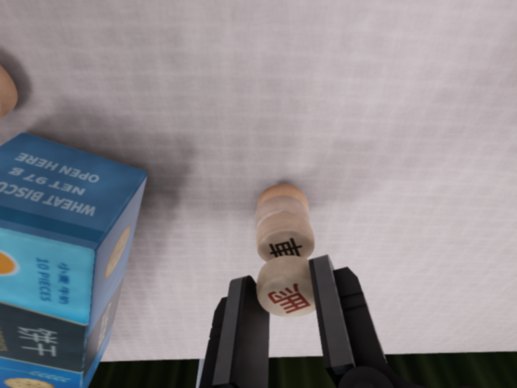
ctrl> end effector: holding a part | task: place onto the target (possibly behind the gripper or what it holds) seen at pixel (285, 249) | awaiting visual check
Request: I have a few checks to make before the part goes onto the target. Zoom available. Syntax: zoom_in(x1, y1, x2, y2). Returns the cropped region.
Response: zoom_in(230, 200, 340, 310)
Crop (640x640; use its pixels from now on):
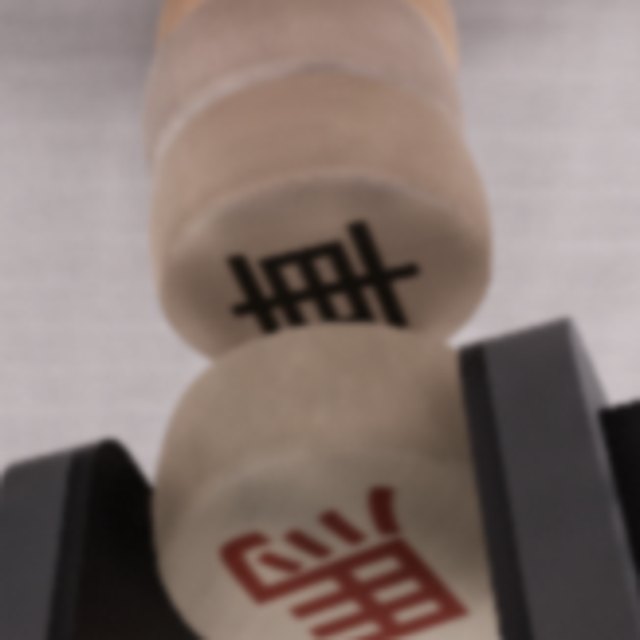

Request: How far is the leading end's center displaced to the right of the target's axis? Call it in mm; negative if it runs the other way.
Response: 0.0

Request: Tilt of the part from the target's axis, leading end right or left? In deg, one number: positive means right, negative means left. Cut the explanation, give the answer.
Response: 3.0

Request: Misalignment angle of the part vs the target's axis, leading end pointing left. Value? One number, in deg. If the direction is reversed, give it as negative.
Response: -3.0

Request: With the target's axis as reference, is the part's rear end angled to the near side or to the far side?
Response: Near side

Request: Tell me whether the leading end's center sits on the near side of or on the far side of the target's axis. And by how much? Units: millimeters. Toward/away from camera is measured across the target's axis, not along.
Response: Far side, 2.6 mm

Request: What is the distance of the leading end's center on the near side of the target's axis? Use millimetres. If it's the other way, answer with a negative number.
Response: -2.6

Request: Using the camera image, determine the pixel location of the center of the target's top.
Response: [324, 289]

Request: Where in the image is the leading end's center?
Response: [343, 443]

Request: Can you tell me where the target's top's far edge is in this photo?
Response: [336, 389]

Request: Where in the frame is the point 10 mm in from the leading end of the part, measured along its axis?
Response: [350, 570]

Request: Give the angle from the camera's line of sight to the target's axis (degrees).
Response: 52.4°

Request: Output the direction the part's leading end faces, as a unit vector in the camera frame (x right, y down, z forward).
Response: [0.05, -0.55, 0.83]

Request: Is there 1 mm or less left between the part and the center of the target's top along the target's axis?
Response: No

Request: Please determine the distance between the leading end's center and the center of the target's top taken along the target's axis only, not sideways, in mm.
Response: 10.9 mm

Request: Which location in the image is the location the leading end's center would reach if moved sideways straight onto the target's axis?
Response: [340, 421]

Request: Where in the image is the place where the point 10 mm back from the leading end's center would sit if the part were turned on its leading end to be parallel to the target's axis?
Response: [360, 581]

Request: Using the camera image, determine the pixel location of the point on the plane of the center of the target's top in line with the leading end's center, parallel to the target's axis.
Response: [327, 312]
